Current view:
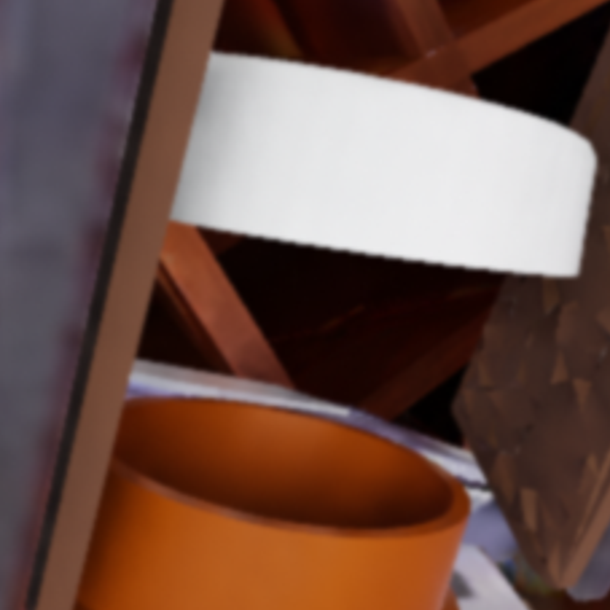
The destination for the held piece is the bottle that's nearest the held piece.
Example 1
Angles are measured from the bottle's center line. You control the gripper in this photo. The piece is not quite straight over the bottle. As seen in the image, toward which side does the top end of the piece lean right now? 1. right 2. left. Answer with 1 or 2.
2
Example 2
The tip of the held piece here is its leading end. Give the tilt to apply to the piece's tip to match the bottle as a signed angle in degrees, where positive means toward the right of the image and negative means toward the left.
-7°
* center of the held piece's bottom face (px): [355, 238]
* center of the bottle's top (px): [288, 457]
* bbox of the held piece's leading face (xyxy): [101, 200, 577, 276]
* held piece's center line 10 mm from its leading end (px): [373, 116]
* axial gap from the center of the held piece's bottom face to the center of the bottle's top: 19 mm
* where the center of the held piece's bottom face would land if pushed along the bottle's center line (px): [290, 456]
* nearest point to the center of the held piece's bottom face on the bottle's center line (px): [353, 237]
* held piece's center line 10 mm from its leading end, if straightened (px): [389, 120]
